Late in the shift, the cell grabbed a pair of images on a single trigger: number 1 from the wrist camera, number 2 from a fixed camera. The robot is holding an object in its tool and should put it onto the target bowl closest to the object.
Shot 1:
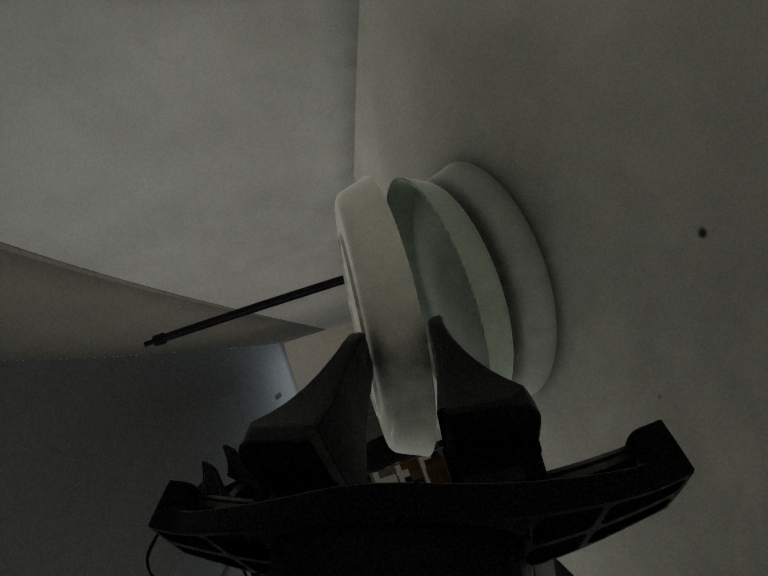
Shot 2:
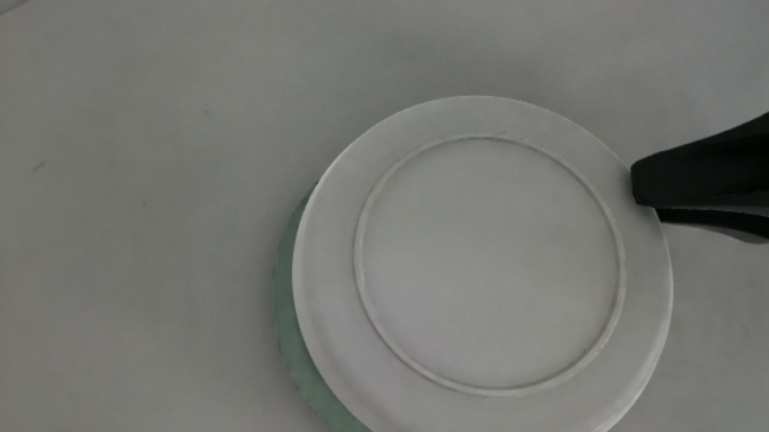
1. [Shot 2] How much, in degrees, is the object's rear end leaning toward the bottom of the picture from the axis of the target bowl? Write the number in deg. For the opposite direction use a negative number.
-6
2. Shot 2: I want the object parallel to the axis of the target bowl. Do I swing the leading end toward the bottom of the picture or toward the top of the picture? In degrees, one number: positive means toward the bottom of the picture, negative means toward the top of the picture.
-6
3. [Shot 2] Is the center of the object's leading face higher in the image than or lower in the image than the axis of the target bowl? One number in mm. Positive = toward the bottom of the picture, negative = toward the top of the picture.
-9
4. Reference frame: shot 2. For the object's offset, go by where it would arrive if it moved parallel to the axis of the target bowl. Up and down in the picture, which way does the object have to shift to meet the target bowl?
Down
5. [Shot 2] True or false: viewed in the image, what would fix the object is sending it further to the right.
False
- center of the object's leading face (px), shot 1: (390, 317)
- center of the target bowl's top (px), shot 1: (427, 304)
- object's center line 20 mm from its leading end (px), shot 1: (360, 324)
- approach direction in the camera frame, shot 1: [0.95, -0.30, 0.13]
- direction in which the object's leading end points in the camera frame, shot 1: [0.97, -0.20, 0.14]
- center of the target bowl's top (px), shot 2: (440, 288)
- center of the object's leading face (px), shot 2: (479, 264)
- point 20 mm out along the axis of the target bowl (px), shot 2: (446, 285)
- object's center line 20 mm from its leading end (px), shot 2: (487, 254)
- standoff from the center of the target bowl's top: 31 mm
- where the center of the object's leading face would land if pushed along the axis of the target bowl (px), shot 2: (466, 272)
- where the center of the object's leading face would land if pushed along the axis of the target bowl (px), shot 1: (433, 303)
